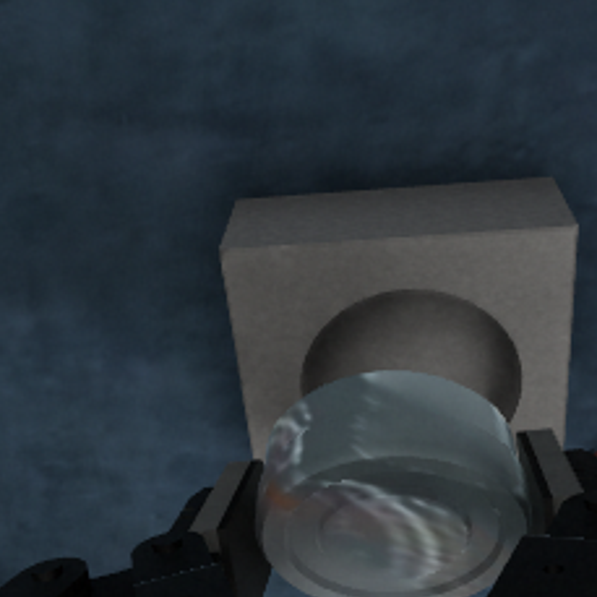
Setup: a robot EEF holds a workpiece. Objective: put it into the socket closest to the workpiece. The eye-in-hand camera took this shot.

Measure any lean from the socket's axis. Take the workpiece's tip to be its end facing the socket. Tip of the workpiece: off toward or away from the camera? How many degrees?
Toward, 12.5°
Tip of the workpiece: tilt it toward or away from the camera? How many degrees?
Away, 12.5°
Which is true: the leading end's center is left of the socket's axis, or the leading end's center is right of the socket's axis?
left
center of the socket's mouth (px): (410, 387)
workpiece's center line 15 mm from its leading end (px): (391, 511)
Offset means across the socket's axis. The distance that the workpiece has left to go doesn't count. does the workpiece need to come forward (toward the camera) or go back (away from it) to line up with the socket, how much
back, 6.2 mm
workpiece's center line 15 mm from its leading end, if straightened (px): (390, 500)
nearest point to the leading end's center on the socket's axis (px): (417, 475)
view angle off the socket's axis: 33.1°
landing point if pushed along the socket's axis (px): (385, 367)
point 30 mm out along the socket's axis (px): (416, 464)
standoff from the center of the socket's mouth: 33.8 mm
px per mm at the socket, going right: 4.1
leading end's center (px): (388, 453)
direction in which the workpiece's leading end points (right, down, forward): [0.02, -0.69, 0.72]
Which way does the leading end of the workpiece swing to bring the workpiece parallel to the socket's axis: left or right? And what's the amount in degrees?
0.5° right
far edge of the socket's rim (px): (414, 474)
